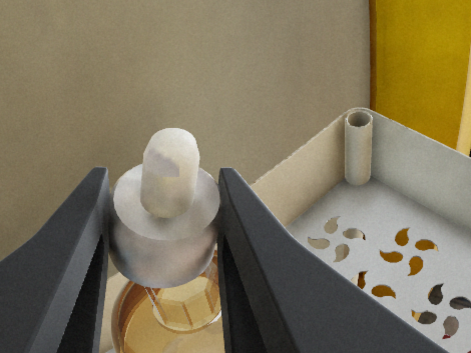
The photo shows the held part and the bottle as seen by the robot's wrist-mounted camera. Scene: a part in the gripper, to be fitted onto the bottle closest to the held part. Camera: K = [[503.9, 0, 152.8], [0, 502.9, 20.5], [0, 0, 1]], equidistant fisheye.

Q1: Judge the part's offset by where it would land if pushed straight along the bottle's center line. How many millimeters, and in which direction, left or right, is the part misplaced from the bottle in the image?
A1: 1.5 mm, left
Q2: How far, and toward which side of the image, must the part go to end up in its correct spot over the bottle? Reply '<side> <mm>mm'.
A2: right 1.5mm
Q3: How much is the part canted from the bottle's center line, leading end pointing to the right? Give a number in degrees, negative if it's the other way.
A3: -11
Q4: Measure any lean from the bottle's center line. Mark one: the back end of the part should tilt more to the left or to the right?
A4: left
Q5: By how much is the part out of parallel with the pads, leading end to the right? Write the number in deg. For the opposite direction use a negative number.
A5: 0
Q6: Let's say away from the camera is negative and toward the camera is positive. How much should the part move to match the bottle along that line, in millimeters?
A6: -3.8 mm
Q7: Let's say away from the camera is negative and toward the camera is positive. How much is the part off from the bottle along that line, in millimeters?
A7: +3.8 mm
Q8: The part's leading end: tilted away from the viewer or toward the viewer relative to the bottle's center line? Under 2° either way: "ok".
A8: away
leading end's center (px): [161, 242]
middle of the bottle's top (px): [179, 274]
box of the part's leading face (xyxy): [107, 202, 214, 288]
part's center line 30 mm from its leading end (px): [161, 154]
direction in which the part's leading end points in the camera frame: [0.01, 0.86, 0.52]
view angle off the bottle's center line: 36°
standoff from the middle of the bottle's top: 19.3 mm
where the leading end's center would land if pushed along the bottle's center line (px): [177, 287]
